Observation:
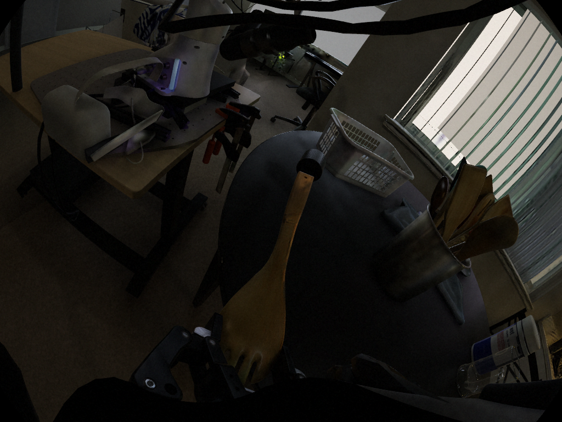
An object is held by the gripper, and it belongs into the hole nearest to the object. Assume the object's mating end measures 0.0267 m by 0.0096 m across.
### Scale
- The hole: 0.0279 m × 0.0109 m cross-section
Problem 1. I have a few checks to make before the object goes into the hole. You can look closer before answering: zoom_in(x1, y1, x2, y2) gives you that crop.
zoom_in(270, 120, 370, 220)
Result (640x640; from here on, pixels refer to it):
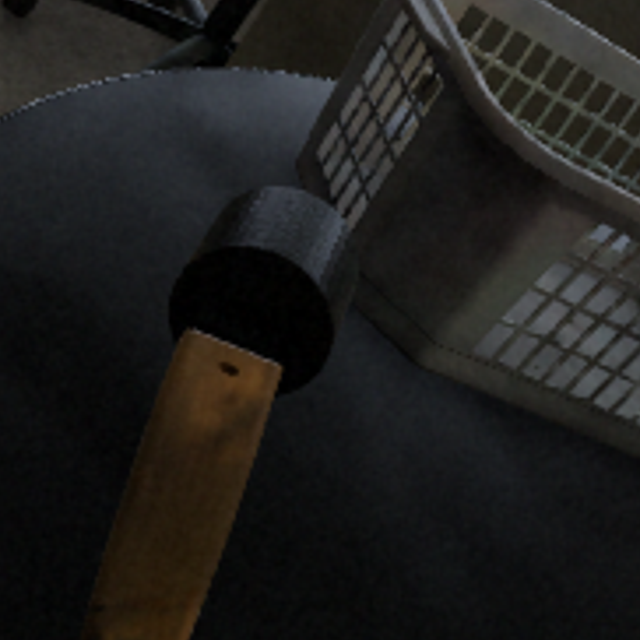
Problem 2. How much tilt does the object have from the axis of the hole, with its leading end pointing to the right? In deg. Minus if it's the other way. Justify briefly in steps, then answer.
Leading end at [229, 356]
50 mm back along its center line: [193, 466]
If it were straight, that would be at [177, 459]
The difference has a component of 17.7 px to the right
At about 4.52 px/mm, that's 17.7 / 4.52 = 3.9 mm
Its tail end leans asin(3.9 / 50) = 4° that way, so its leading end points to the left
So: -4
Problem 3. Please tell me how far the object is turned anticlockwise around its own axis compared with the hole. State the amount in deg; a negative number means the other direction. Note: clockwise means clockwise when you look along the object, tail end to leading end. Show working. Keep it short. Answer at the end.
Across its leading end, its midline runs from [180, 336] to [278, 376]
Matched to the hole, that would run from [180, 337] to [279, 374]
So it's rolled about 2° clockwise
So: -2
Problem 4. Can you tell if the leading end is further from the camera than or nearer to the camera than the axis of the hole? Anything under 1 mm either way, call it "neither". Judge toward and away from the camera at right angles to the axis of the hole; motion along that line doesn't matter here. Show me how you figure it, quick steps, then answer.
Leading end at [229, 356], hole at [249, 324]
Gap along the axis ≈ 34.0 mm
Pushed straight in, it lands at [258, 298]
Its miss has a component of 27.5 px nearer to the camera
Scale that way ≈ 3.22 px/mm
Offset = 27.5 / 3.22 = 8.5 mm
So: nearer
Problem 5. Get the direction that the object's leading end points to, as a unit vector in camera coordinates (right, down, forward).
[0.25, -0.61, 0.75]
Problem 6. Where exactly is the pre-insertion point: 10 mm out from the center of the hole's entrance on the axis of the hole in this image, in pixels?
[241, 341]
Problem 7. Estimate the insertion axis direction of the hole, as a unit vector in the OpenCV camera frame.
[0.32, -0.58, 0.75]
